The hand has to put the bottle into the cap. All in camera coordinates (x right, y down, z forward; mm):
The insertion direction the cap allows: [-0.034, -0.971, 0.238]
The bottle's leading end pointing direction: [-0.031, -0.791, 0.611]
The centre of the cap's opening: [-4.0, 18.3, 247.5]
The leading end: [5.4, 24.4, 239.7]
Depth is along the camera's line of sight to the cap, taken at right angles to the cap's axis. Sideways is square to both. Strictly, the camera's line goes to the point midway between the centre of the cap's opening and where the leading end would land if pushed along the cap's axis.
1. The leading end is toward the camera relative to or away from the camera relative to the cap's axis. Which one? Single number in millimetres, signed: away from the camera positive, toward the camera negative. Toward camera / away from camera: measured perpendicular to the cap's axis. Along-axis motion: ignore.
-6
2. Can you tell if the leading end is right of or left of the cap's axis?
right
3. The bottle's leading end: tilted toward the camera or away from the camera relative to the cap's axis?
away
